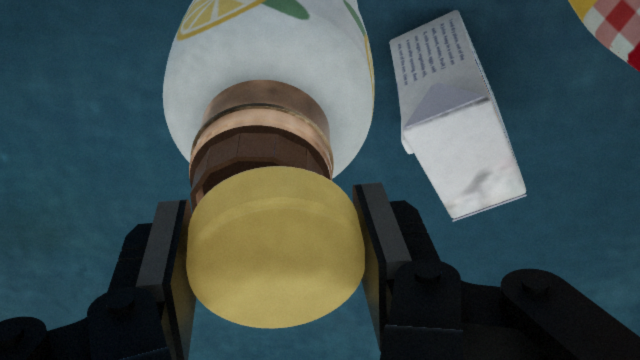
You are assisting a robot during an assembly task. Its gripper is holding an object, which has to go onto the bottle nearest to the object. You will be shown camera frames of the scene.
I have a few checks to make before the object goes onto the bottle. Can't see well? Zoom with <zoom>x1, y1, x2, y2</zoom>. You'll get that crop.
<zoom>140, 30, 470, 360</zoom>
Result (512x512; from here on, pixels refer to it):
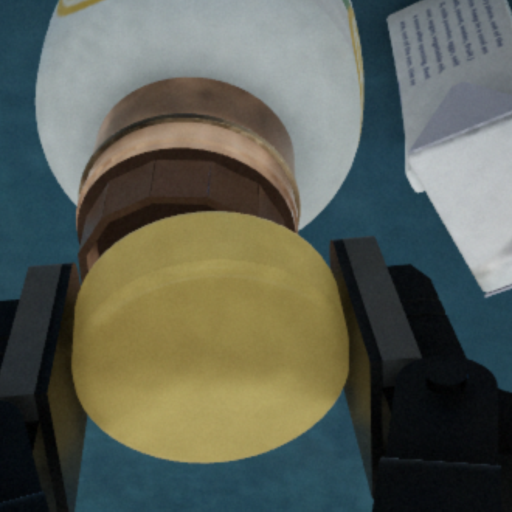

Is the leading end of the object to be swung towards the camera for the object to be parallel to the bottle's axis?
Yes

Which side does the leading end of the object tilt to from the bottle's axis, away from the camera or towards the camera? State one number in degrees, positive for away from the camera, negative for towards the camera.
2

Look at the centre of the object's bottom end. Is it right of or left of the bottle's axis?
Right

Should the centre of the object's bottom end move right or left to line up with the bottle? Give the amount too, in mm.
Left, 4.7 mm

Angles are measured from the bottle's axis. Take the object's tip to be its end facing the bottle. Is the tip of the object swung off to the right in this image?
No.

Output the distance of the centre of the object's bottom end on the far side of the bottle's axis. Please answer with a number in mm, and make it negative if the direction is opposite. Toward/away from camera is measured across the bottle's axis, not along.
-5.1

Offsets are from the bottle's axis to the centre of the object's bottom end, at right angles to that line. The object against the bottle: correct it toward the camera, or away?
away

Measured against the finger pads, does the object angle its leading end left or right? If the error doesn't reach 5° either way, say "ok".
ok

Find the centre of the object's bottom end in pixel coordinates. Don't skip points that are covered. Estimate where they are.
(208, 312)

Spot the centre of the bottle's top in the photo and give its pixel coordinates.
(182, 277)

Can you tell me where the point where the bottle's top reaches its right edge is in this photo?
(285, 286)

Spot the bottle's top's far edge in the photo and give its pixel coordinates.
(176, 349)

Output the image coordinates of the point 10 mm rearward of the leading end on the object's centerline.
(212, 358)

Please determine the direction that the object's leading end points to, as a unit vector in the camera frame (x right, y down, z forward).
[-0.11, -0.61, 0.78]

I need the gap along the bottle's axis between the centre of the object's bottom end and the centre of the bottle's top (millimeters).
13.0 mm

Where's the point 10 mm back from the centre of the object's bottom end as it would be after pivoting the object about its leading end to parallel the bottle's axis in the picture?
(204, 359)

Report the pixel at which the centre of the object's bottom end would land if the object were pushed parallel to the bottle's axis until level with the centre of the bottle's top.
(212, 256)
